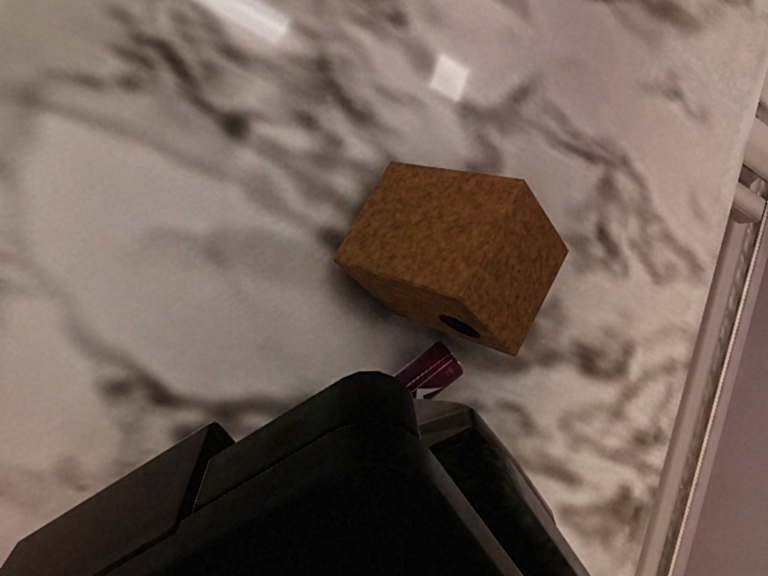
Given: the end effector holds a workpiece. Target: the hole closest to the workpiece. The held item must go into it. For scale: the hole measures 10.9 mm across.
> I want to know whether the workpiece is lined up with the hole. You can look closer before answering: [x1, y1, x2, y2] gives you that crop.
[390, 260, 560, 430]
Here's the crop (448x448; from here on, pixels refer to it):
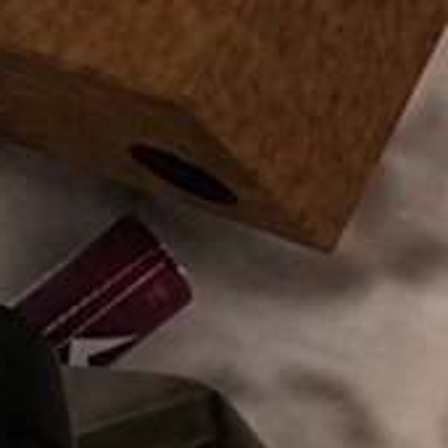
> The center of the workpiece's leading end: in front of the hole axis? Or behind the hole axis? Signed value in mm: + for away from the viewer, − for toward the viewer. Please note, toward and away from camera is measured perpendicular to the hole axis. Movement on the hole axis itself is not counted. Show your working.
Leading end at x=163, y=253, hole at x=183, y=175
Gap along the axis ≈ 5.5 mm
Pushed straight in, it lands at x=190, y=202
Its miss has a component of 20.1 px away from the viewer
Scale that way ≈ 2.34 px/mm
Offset = 20.1 / 2.34 = 8.6 mm
Final answer: 8.6
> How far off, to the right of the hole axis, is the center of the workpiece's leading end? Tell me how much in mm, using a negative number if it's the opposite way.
1.7
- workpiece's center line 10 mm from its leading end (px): x=79, y=320
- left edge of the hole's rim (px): x=128, y=146
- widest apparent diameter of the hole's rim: 123 px
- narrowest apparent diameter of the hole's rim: 27 px
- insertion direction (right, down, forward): [0.48, -0.85, 0.22]
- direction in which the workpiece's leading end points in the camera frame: [0.79, -0.60, 0.14]
